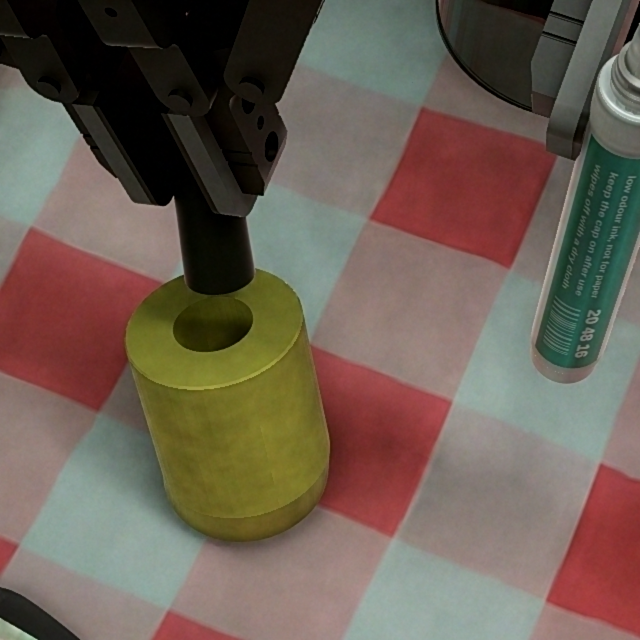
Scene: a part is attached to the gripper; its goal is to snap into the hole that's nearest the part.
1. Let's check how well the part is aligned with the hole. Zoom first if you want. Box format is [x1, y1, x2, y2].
[120, 140, 340, 360]
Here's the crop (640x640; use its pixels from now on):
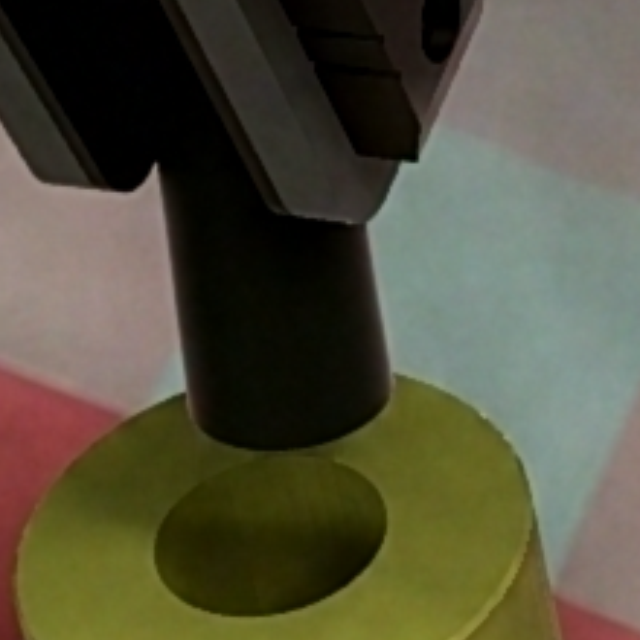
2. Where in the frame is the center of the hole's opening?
[270, 535]
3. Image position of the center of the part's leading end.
[291, 400]
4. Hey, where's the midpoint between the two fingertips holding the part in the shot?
[226, 51]
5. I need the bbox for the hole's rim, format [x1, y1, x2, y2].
[153, 456, 387, 617]
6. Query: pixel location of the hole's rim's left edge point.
[154, 564]
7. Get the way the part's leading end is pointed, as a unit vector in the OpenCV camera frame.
[0.10, 0.85, 0.52]
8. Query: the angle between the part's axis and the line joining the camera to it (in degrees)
60
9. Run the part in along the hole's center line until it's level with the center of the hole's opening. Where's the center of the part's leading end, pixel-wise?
[321, 520]
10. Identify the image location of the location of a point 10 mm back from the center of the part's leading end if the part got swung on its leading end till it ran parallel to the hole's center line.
[268, 303]
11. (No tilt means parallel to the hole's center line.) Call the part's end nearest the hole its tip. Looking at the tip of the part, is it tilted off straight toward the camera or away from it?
Toward
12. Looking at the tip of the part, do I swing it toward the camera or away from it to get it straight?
Away
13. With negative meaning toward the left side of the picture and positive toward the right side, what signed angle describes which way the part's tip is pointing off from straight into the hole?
-5°
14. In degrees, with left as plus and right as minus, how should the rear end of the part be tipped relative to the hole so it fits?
+5°
